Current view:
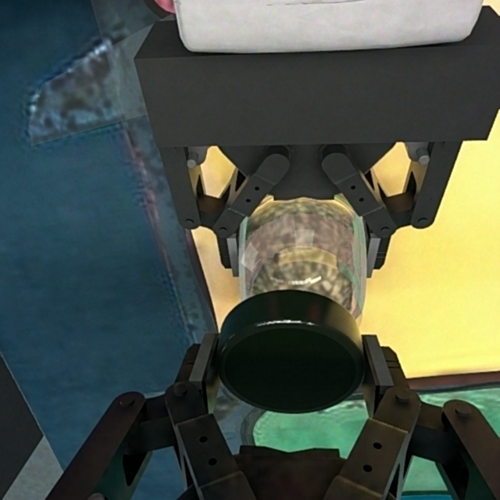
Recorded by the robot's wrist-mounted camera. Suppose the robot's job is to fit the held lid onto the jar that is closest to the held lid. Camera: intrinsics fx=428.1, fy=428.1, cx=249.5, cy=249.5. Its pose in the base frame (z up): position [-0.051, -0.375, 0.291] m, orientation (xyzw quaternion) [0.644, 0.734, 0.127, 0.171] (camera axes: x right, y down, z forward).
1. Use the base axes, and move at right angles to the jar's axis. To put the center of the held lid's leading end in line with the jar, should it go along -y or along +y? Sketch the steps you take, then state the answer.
Move right ≈ 6.9 mm, along [-0.17, 0.98, 0.00]
Move farther from the camera ≈ -0.3 mm, along [0.98, 0.17, 0.00]
y: 6.9 × 0.98 + -0.3 × 0.17 = 6.7 mm
So: +y

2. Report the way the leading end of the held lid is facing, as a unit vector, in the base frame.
[-0.22, -0.03, -0.97]

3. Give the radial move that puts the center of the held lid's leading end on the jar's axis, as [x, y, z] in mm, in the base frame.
[-1.5, 6.7, 0.0]

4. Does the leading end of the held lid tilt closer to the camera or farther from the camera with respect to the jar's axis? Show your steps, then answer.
If it were straight, the held lid would be seen about 36° from end-on
It's seen about 49° from end-on
Its back end leans 49 - 36 = 13° farther from the camera, so its leading end points closer to the camera
So: Closer
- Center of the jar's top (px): (302, 302)
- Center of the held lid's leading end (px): (289, 340)
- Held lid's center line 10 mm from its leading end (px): (289, 357)
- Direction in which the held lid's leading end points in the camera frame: [0.08, -0.60, 0.80]
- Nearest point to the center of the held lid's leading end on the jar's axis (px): (304, 339)
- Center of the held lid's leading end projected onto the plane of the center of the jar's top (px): (289, 302)
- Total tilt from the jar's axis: 13 degrees
